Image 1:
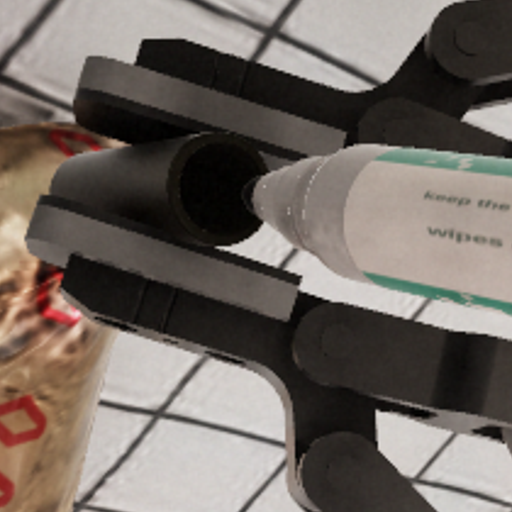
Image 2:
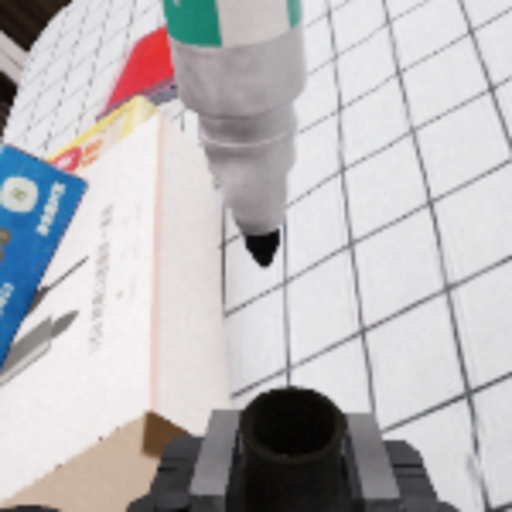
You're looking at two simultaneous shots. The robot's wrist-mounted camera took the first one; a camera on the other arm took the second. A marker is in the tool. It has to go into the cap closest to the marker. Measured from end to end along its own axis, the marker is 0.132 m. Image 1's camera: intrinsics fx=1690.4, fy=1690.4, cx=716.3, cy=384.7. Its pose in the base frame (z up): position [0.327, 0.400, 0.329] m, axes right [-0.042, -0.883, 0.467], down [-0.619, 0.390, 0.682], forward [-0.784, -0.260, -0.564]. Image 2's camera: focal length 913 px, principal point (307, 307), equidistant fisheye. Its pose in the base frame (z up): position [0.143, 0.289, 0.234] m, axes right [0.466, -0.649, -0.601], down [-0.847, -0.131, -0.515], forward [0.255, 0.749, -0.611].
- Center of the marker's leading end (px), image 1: (245, 193)
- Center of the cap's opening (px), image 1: (223, 189)
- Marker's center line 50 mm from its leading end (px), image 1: (473, 231)
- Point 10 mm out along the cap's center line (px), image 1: (258, 187)
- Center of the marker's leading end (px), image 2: (265, 266)
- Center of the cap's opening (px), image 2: (292, 422)
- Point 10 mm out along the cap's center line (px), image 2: (294, 374)
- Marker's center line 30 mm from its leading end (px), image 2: (241, 71)
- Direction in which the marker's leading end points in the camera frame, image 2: [0.07, 0.75, 0.66]
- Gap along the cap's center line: 2.3 cm
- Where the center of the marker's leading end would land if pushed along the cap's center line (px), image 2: (264, 384)
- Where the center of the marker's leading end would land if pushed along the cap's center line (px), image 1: (163, 197)
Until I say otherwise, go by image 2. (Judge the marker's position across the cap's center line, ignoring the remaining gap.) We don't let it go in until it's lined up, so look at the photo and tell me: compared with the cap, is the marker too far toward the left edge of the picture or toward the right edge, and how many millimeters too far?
Toward the left edge, 4 mm
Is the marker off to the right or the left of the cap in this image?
The left
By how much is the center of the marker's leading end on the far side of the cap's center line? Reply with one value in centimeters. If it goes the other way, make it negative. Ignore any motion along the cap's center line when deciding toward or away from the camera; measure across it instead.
+0.8
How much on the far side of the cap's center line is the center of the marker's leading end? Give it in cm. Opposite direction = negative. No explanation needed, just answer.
+0.8
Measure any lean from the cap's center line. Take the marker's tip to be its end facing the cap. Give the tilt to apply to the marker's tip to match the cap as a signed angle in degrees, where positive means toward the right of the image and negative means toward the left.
-6°
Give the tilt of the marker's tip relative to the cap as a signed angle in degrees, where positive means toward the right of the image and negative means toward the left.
+6°
